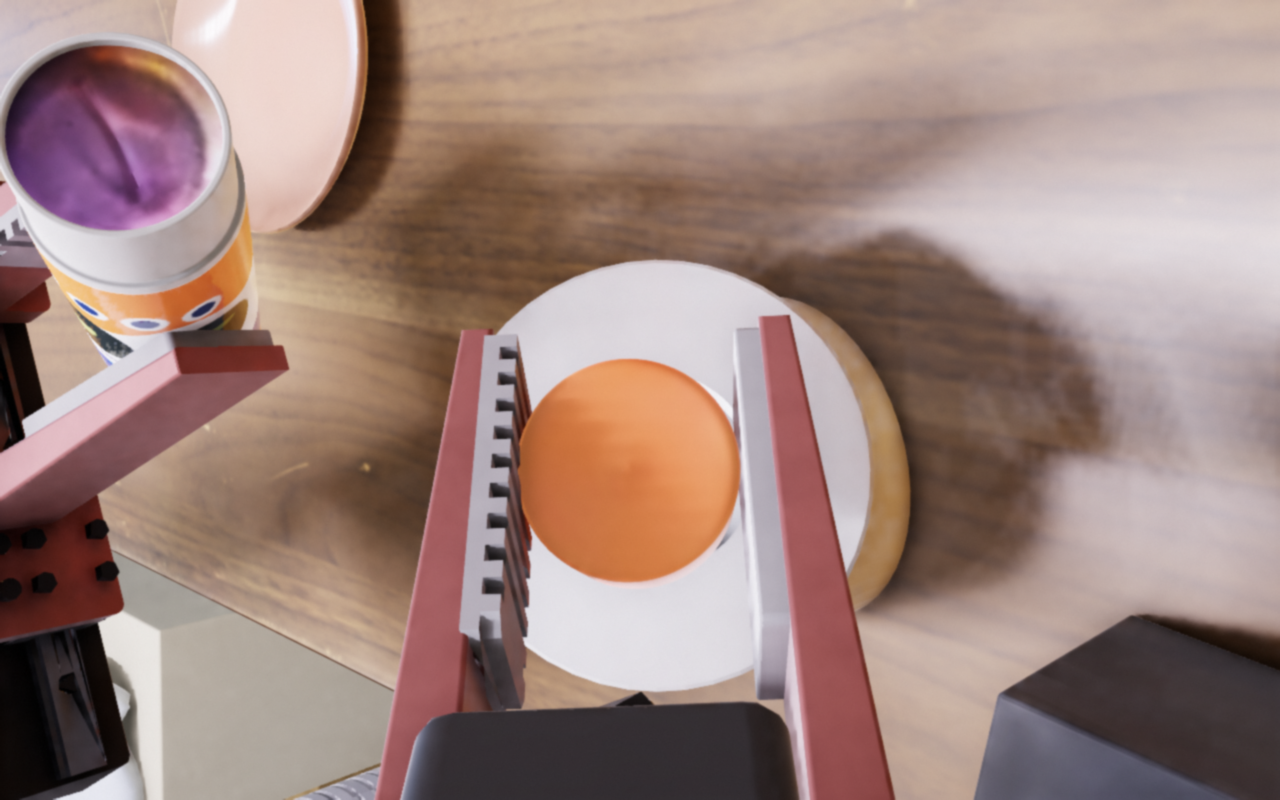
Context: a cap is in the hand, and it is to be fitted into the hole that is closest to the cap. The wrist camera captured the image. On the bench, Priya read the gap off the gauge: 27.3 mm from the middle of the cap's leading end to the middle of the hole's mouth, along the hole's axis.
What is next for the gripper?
Tilt the cap's tail end 2° down in the image, pivoting on its leading end. Move the cap 4.5 mm up in the image. Then guide it straight in.
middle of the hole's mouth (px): (655, 470)
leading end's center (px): (636, 488)
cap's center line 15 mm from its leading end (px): (631, 476)
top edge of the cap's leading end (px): (636, 390)
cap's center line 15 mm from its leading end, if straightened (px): (627, 480)
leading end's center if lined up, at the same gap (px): (644, 455)
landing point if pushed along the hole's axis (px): (648, 498)
